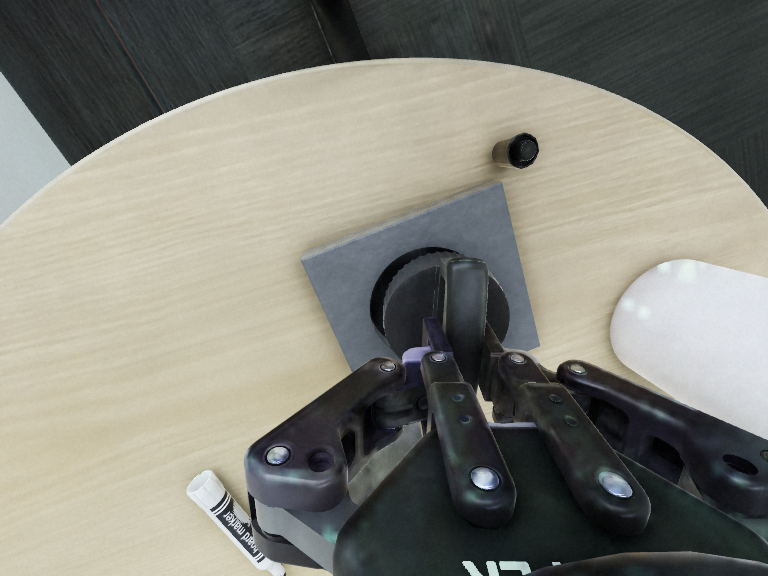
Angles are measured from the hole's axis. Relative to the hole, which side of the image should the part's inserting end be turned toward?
Left
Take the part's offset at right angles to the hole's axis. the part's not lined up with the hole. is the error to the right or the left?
to the right
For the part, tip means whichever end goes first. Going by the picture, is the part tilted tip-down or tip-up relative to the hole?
tip-up
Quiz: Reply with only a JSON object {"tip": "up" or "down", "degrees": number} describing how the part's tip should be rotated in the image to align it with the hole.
{"tip": "down", "degrees": 4}
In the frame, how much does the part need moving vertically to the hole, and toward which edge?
1.6 mm, toward the bottom edge
